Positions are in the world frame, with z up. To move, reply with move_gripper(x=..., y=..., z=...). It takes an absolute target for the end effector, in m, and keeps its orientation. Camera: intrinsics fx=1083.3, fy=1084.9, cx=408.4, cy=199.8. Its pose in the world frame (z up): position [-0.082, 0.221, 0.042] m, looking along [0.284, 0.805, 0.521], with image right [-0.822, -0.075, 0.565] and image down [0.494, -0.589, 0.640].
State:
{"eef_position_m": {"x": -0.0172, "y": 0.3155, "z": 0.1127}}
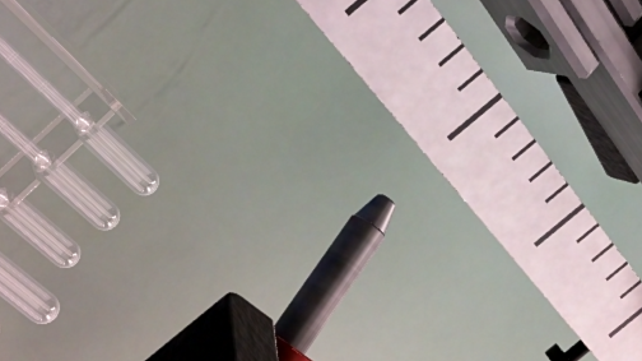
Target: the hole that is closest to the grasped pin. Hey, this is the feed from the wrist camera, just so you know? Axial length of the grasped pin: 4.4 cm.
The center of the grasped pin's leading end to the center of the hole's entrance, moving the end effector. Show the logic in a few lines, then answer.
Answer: Now at {"x": -0.0172, "y": 0.3155, "z": 0.1127}
Move by {"x": -0.0246, "y": 0.0084, "z": -0.0042}
x: -0.0172 - 0.0246 = -0.0418
y: 0.3155 + 0.0084 = 0.3239
z: 0.1127 - 0.0042 = 0.1085
Answer: move_gripper(x=-0.0418, y=0.3239, z=0.1085)
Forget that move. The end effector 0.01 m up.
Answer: move_gripper(x=-0.0172, y=0.3155, z=0.1227)
